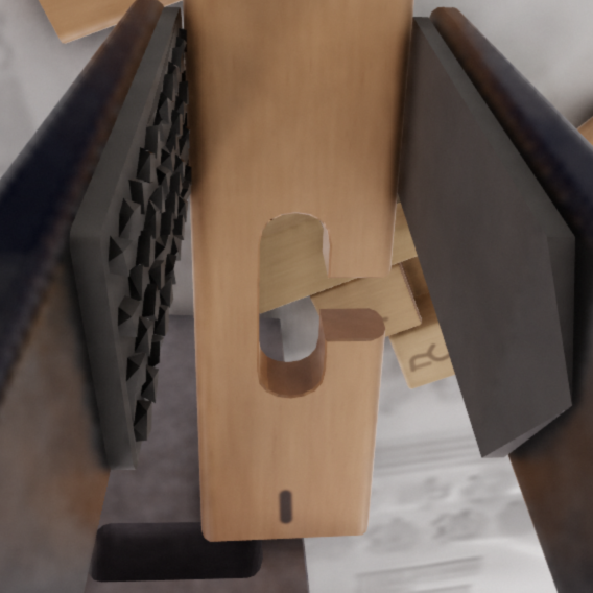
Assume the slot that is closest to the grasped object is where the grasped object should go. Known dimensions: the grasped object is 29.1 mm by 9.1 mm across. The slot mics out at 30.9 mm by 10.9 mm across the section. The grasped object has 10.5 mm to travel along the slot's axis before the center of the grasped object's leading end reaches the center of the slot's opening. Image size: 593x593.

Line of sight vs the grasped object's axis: 42.4 degrees
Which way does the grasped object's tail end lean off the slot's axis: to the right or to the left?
Left
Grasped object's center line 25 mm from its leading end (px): (288, 403)
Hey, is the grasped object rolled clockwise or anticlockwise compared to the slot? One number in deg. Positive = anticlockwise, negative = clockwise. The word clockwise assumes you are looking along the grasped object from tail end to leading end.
-2.5
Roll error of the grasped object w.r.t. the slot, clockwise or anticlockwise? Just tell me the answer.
Clockwise
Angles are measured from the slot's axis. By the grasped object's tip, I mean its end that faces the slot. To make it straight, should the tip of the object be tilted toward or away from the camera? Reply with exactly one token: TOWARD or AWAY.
AWAY
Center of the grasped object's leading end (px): (285, 518)
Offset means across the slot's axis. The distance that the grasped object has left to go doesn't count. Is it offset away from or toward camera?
Away
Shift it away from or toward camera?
Toward
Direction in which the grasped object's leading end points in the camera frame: [-0.03, 0.93, 0.36]
